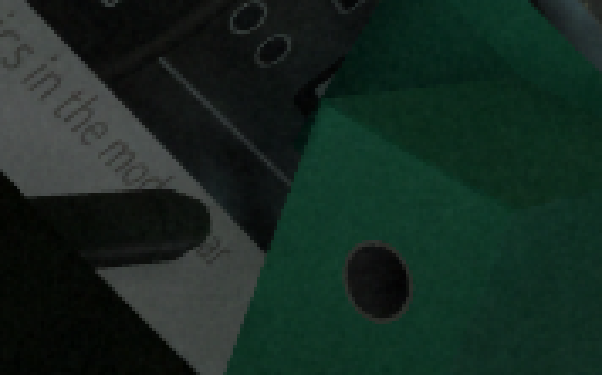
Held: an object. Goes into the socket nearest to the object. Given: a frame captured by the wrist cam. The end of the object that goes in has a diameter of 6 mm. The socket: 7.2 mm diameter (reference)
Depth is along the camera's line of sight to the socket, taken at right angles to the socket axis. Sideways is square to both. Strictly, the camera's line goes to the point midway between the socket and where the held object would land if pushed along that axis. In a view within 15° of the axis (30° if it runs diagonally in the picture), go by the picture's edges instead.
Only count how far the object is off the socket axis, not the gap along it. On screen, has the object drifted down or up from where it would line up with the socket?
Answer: Up
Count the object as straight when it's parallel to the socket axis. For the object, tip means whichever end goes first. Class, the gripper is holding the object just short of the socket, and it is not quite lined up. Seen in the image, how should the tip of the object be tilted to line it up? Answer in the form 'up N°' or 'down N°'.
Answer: up 4°
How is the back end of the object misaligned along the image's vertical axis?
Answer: Tilted up
